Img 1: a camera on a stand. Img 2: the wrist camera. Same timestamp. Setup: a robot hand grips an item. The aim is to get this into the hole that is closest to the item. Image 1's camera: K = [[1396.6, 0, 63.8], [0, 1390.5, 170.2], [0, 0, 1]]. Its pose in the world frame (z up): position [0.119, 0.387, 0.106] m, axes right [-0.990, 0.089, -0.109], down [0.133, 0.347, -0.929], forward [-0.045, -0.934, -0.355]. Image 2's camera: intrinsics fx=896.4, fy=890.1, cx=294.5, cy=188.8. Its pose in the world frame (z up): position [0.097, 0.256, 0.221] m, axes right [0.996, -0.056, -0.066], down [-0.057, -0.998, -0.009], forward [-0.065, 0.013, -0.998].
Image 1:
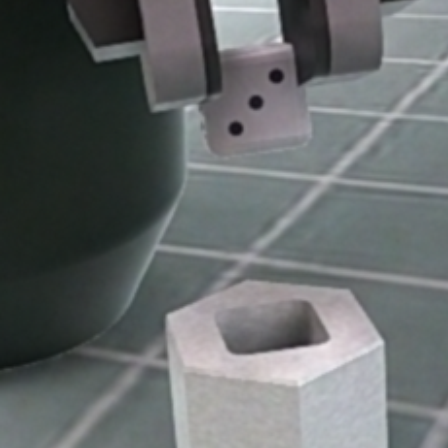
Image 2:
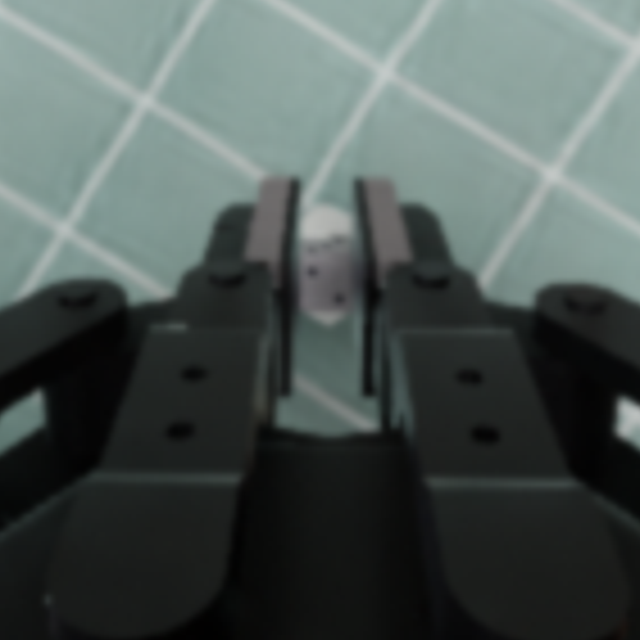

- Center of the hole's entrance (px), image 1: (270, 326)
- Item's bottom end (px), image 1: (257, 149)
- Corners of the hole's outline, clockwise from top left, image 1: (210, 310), (308, 297), (334, 343), (230, 357)
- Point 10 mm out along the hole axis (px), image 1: (265, 249)
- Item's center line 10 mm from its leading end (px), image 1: (245, 60)
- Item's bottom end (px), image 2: (325, 265)
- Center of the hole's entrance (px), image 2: (326, 264)
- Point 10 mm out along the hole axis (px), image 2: (325, 268)
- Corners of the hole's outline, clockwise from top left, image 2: (297, 238), (353, 235), (356, 291), (300, 293)
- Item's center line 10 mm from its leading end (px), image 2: (325, 282)
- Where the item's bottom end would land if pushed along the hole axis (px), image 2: (328, 257)
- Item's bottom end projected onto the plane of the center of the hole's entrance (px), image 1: (269, 333)
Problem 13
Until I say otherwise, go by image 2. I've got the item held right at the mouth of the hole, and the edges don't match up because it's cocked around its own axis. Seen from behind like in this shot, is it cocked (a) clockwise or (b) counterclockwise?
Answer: a
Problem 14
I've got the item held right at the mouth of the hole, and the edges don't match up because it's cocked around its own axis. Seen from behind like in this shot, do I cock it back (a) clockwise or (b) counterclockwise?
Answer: b
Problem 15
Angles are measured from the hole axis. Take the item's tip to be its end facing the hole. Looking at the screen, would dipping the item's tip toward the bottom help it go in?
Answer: Yes
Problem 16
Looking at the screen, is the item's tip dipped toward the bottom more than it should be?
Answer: No
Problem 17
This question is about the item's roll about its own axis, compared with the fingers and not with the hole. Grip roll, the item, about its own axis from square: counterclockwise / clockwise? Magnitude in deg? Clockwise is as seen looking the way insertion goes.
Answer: Clockwise, 1 deg
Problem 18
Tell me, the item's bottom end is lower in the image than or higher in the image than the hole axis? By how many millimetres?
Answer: Higher, 2 mm
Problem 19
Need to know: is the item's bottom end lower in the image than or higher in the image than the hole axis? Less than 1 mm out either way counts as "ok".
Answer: Higher
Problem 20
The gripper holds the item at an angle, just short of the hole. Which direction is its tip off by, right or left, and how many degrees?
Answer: Left, 2 degrees
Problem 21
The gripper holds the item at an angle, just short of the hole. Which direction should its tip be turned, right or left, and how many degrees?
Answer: Right, 2 degrees
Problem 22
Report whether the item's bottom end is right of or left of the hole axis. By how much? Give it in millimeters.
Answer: 0 mm
